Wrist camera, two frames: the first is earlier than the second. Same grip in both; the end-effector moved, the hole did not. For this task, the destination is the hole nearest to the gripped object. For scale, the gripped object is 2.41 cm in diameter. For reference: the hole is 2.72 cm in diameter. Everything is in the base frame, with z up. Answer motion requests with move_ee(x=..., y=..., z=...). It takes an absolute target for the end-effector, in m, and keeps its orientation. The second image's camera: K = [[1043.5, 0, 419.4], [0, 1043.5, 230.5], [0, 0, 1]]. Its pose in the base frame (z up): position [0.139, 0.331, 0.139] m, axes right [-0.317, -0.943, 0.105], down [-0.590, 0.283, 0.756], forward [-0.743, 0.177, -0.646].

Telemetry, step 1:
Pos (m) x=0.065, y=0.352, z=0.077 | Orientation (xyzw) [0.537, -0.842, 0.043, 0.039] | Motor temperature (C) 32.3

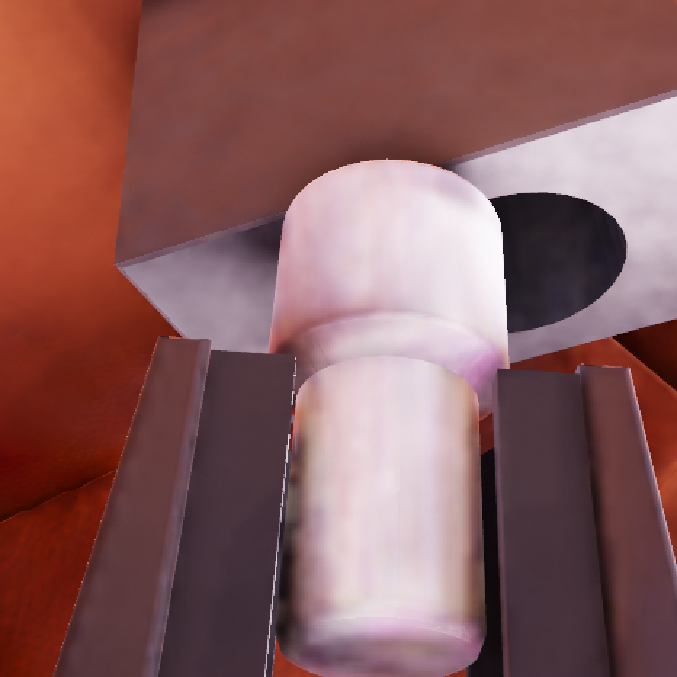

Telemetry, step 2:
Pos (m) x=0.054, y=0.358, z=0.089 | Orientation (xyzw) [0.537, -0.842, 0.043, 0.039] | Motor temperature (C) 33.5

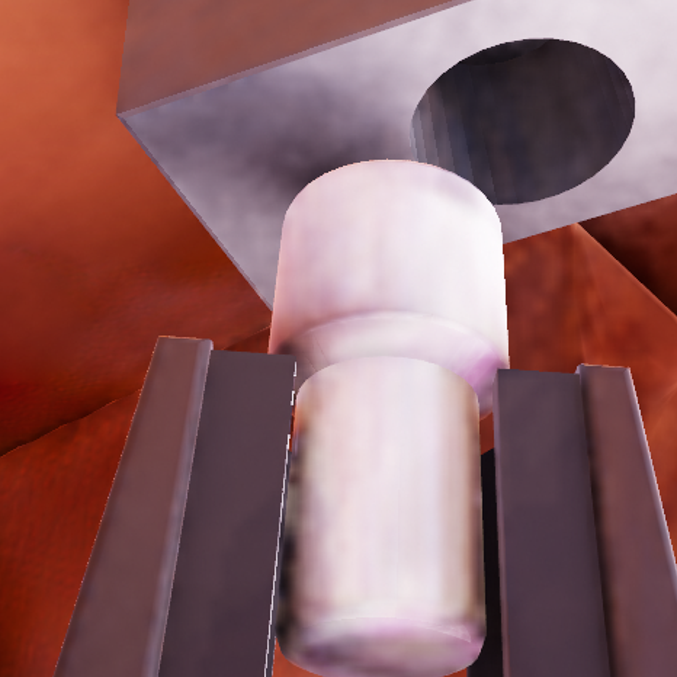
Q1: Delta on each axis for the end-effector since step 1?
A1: x=-0.011, y=0.006, z=0.012
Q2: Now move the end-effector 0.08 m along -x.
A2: move_ee(x=-0.026, y=0.358, z=0.089)
